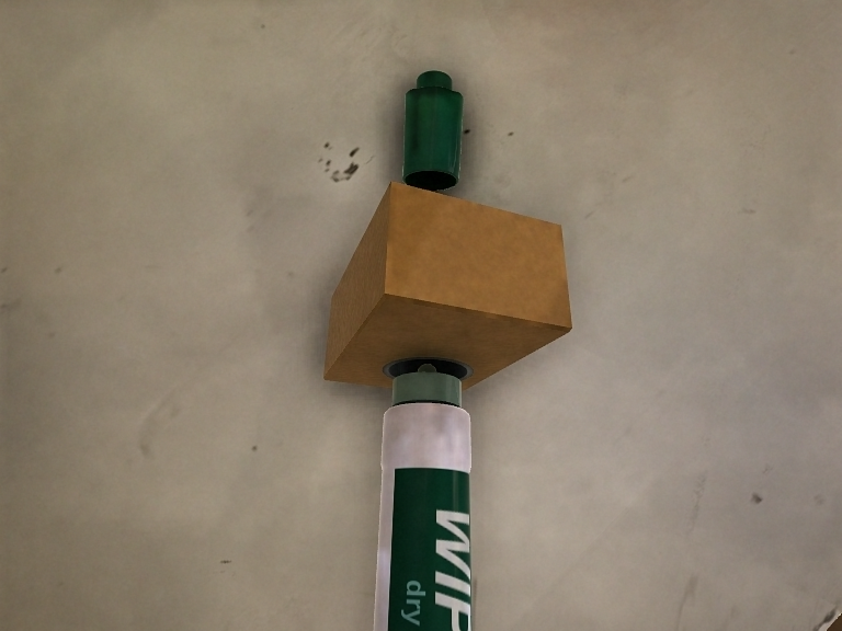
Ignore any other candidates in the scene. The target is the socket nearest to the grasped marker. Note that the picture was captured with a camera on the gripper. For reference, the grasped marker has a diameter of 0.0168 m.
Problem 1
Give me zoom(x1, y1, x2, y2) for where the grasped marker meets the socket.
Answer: zoom(180, 211, 600, 631)
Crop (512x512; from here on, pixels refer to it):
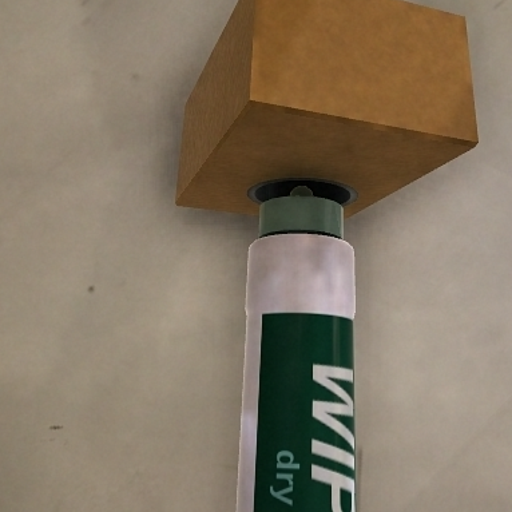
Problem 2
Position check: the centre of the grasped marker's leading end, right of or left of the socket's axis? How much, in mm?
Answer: 0 mm
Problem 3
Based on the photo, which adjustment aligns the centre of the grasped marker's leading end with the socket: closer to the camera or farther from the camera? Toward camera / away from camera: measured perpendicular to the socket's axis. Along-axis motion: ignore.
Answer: farther
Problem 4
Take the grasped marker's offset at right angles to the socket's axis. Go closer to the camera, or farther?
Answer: Farther.
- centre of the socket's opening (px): (302, 195)
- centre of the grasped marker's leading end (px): (301, 186)
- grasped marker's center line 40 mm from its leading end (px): (296, 460)
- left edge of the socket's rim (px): (254, 194)
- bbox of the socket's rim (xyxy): [254, 180, 350, 209]
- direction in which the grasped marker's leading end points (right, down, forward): [0.02, -0.91, 0.42]
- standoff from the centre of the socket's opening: 1 mm
